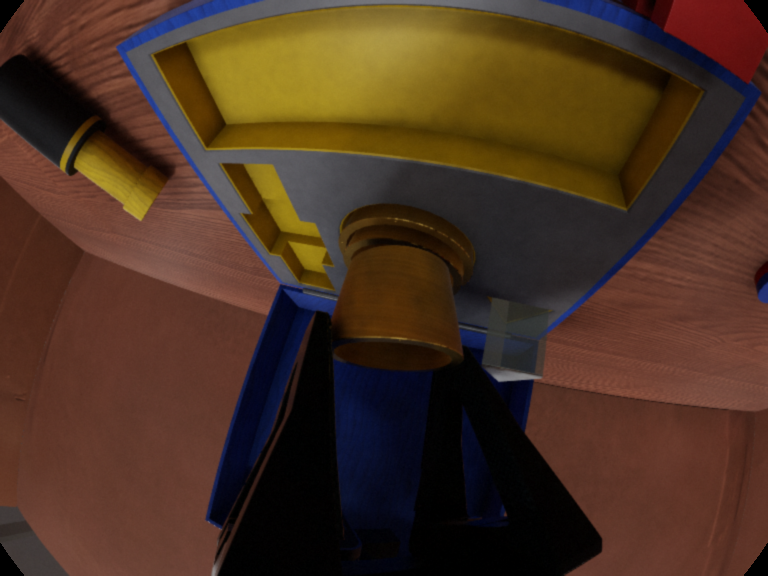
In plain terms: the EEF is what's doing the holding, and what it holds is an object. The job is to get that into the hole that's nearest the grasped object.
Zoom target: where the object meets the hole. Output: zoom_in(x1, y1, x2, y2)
zoom_in(220, 50, 530, 360)
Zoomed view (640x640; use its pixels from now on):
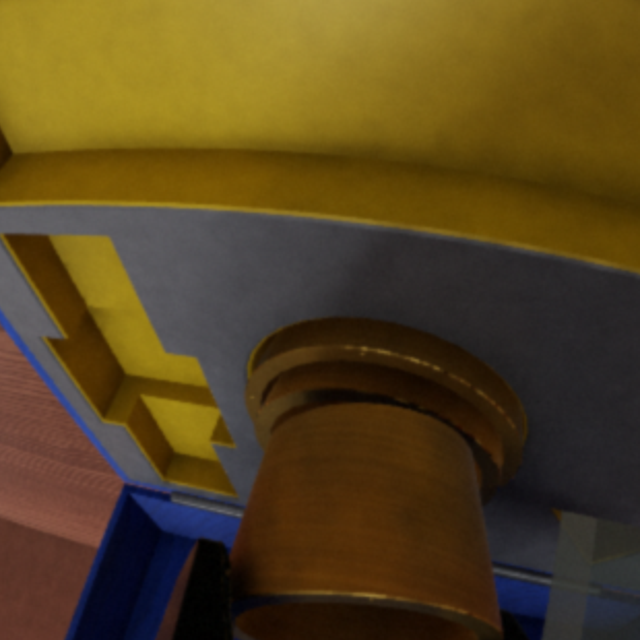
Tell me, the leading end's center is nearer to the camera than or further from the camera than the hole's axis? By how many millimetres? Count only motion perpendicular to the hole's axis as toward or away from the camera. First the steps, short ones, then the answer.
Leading end at [369, 458], hole at [374, 463]
Gap along the axis ≈ 9.2 mm
Pushed straight in, it lands at [382, 412]
Its miss has a component of 51.1 px nearer to the camera
Scale that way ≈ 2.56 px/mm
Offset = 51.1 / 2.56 = 20.0 mm
Final answer: Nearer, 20.0 mm
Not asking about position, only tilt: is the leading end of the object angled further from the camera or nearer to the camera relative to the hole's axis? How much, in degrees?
Further, 3 degrees
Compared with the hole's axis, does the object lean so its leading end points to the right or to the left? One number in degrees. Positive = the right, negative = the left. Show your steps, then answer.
Leading end at [369, 458]
30 mm back along its center line: [356, 636]
If it were straight, that would be at [320, 631]
The difference has a component of 35.4 px to the right
At about 6.7 px/mm, that's 35.4 / 6.7 = 5.3 mm
Its back end leans asin(5.3 / 30) = 10° that way, so its leading end points to the left
Final answer: -10
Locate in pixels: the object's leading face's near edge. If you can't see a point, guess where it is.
[383, 401]
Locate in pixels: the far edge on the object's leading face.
[358, 501]
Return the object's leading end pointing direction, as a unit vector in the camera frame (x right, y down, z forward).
[0.09, -0.90, 0.43]
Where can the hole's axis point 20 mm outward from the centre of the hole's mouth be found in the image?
[348, 555]
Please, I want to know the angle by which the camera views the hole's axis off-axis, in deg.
64 degrees
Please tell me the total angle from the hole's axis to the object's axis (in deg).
10 degrees
